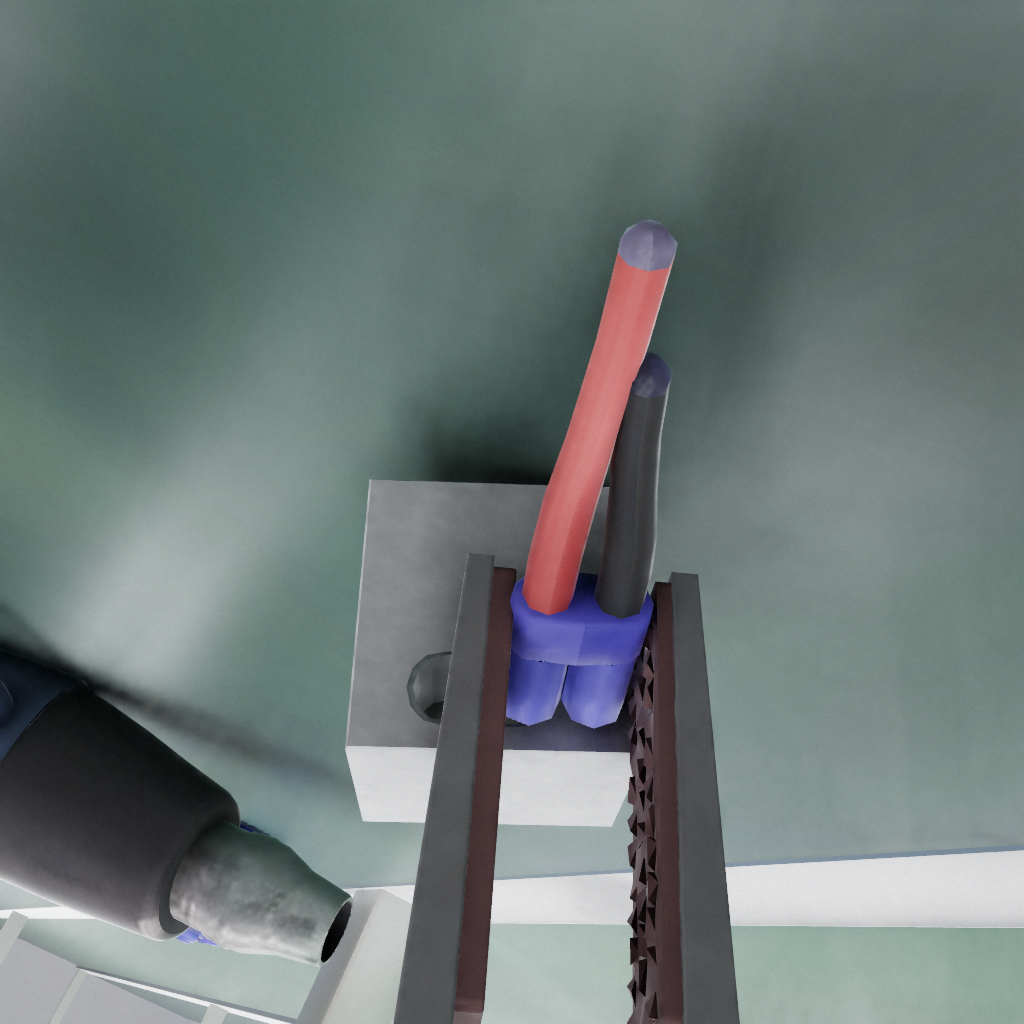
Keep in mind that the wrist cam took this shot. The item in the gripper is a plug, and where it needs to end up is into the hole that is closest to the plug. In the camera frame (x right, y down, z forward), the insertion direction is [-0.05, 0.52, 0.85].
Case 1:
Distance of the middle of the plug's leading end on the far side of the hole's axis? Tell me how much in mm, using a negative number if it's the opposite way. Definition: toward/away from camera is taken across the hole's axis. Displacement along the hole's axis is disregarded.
-1.0
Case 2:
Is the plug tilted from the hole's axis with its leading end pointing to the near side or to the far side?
Near side
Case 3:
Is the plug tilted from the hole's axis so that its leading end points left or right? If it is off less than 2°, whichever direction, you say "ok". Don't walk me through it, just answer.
ok
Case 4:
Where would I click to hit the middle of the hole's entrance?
(481,688)
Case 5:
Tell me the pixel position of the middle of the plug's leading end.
(559,702)
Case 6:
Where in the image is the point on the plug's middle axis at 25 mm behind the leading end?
(584,593)
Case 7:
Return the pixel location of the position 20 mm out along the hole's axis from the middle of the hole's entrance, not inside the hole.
(485,629)
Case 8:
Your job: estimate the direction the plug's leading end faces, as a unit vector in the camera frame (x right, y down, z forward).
[-0.09, 0.68, 0.73]
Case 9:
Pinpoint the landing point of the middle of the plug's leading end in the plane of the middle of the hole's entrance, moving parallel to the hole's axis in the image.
(558,706)
